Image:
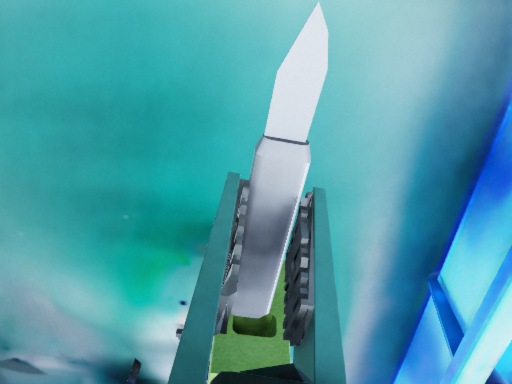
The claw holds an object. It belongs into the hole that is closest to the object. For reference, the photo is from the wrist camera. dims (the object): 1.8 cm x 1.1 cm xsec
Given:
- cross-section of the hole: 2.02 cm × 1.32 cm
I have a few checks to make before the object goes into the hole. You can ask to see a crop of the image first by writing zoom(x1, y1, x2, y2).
zoom(50, 94, 340, 384)
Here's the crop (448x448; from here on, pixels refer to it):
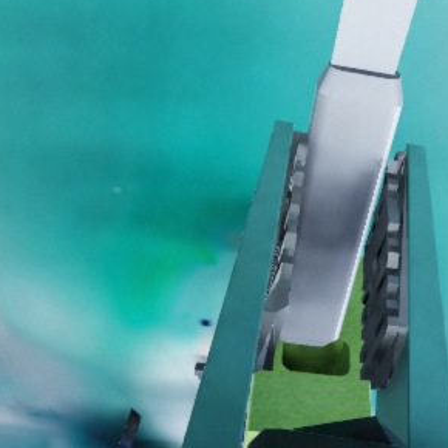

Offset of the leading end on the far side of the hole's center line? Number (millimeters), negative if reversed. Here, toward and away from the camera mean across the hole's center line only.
-11.3

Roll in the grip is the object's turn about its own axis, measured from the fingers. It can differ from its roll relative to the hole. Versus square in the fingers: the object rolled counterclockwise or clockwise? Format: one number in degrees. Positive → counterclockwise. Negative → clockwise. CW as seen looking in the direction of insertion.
2

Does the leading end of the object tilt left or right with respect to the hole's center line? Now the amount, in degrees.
1° left

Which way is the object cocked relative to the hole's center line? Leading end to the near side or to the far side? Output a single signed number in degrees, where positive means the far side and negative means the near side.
-4

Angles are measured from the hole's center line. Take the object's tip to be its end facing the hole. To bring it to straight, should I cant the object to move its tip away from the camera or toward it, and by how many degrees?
Tip away from the camera, 4°

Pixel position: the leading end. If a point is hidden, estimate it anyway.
(302, 332)

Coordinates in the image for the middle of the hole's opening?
(316, 354)

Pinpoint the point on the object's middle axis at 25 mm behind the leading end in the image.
(319, 260)

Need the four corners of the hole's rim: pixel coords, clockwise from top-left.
(283, 332), (349, 340), (350, 377), (280, 369)

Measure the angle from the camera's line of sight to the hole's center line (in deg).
39

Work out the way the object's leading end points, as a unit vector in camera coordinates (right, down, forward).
[-0.18, 0.85, 0.50]

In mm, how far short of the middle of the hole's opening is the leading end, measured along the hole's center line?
21.5 mm

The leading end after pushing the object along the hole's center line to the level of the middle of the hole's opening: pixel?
(292, 382)
